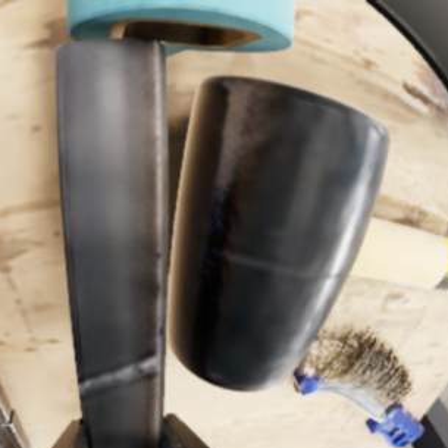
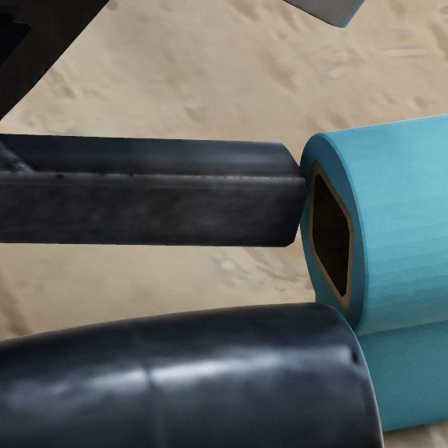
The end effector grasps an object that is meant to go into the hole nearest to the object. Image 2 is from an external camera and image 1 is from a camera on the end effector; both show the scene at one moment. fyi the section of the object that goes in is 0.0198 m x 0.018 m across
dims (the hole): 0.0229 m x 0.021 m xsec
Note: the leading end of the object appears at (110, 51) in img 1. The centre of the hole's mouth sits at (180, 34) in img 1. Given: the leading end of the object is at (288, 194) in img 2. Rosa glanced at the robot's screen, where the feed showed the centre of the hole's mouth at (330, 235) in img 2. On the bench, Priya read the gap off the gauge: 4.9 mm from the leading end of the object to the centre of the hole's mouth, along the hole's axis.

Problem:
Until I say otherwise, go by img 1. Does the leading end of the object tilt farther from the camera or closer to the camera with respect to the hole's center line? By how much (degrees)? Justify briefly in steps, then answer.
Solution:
If it were straight, the object would be seen about 81° from end-on
It's seen about 70° from end-on
Its tail end leans 81 - 70 = 11° closer to the camera, so its leading end points farther from the camera
So: farther, 11°
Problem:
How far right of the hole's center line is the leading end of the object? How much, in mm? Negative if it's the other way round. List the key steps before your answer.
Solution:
Leading end at (110, 51), hole at (180, 34)
Gap along the axis ≈ 4.9 mm
Pushed straight in, it lands at (109, 29)
Its miss has a component of 70.7 px left
Scale that way ≈ 5.15 px/mm
Offset = 70.7 / 5.15 = 13.7 mm
So: -13.7
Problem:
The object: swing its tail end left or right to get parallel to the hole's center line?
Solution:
left
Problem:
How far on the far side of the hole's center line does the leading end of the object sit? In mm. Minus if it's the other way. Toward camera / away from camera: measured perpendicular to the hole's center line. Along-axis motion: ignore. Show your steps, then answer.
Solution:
Img 1: leading end at (110, 51), hole at (180, 34)
Img 2: leading end at (288, 194), hole at (330, 235)
Let g be the gap along the axis, d the offset away from img 1's camera, and s the offset to the right in img 1
s ≈ -13.7 mm
In img 1 it looks 3.7 mm out along the axis: 0.98 g + 0.2 d + 0.02 s = 3.7
In img 2 it looks -10.2 mm across the axis (down is positive): 0.87 d + 0.49 s = -10.2
Solving: g = 4.9 mm, d = -4.0 mm
So: -4.0
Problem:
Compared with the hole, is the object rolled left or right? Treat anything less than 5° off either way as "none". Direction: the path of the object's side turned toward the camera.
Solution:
none
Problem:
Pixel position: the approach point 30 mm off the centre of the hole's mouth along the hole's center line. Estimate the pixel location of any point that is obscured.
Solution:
(176, 165)
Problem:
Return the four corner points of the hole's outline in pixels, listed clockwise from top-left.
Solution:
(127, 20), (254, 35), (218, 47), (119, 40)
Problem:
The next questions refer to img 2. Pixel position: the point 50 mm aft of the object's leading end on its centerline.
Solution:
(73, 190)
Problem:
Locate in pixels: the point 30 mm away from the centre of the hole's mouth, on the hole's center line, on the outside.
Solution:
(198, 256)
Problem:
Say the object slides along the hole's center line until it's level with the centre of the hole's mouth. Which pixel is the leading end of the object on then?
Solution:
(309, 191)
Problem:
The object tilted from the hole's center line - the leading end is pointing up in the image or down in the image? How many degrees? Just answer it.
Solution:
down, 9°
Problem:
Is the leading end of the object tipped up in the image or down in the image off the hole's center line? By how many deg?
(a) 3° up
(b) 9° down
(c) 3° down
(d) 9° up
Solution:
b
